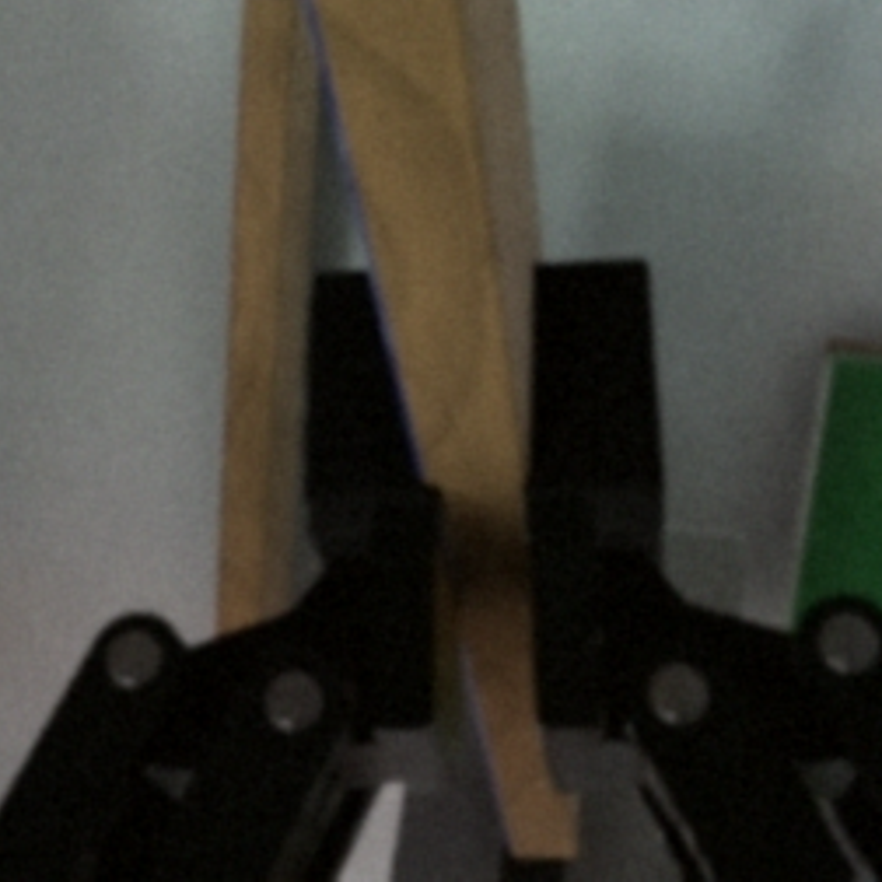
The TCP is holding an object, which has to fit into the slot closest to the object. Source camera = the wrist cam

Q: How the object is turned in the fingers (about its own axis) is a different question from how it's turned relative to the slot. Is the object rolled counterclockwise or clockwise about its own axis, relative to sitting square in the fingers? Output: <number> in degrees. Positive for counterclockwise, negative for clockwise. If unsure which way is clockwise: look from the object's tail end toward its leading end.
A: -3
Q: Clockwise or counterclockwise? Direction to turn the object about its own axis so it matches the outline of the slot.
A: Clockwise
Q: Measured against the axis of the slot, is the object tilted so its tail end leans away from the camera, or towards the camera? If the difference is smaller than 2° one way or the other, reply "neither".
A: Towards
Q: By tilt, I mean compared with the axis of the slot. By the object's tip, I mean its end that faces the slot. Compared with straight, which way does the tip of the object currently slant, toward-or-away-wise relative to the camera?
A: Away from the camera
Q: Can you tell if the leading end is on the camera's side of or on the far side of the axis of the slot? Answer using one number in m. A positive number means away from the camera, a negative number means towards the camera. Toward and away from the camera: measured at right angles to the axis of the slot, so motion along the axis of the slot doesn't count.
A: -0.0001
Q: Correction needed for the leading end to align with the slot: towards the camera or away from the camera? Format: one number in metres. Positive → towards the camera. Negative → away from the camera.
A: -0.0001
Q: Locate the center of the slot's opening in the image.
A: (542, 778)
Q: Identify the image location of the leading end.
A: (546, 740)
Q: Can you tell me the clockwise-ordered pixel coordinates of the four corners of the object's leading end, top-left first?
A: (516, 630), (580, 632), (578, 859), (509, 856)
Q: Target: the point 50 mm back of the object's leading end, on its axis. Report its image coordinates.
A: (513, 534)
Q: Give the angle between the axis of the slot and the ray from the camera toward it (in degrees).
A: 23°
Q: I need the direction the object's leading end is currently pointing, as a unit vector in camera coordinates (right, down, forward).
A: [0.13, 0.59, 0.80]
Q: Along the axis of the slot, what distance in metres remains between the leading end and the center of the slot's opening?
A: 0.0102 m
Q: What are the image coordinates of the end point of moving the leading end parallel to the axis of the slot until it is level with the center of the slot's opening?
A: (541, 779)
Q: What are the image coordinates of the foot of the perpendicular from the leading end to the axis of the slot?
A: (546, 739)
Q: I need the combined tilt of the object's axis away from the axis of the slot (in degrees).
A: 8°
